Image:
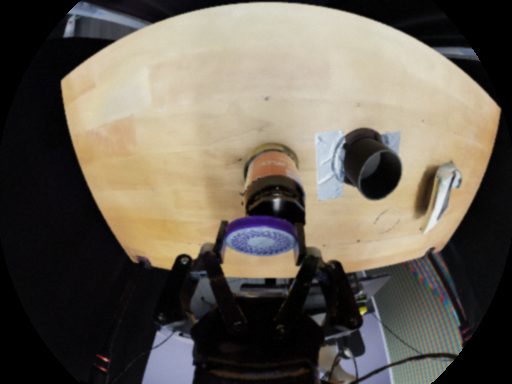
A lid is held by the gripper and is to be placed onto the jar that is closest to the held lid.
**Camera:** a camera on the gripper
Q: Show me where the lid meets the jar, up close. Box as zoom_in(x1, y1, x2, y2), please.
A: zoom_in(190, 150, 340, 300)
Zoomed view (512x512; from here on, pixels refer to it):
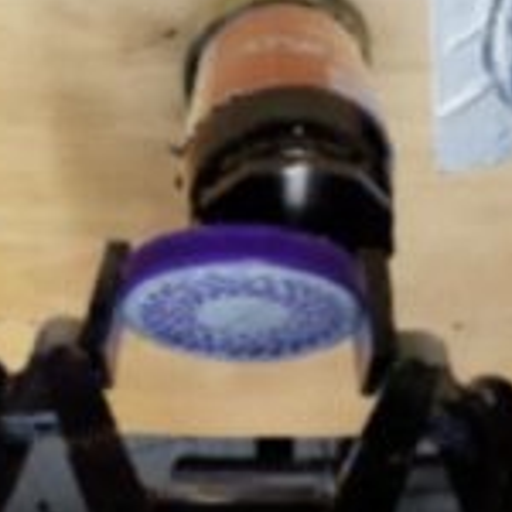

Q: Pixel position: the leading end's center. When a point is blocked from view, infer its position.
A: x=242, y=290

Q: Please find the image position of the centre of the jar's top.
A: x=293, y=250

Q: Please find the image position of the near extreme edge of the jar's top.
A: x=294, y=165

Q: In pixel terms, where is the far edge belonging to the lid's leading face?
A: x=247, y=337

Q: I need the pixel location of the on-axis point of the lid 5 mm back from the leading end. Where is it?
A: x=242, y=306

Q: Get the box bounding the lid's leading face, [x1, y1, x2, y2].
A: [119, 222, 366, 336]

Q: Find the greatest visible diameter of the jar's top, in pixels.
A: 205 px

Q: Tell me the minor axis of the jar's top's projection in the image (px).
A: 149 px

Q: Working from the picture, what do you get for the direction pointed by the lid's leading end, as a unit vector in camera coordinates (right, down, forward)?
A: [0.04, -0.76, 0.65]

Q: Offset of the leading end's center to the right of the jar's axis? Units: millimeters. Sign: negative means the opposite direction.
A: -14

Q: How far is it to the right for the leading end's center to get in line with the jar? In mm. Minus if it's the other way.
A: 14

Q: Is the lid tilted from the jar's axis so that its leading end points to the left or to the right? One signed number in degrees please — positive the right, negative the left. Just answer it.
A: 1.0

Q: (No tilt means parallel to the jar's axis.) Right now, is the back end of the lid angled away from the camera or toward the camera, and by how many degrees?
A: Away from the camera, 16.1 degrees

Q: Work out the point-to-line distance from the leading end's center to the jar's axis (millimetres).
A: 14 mm
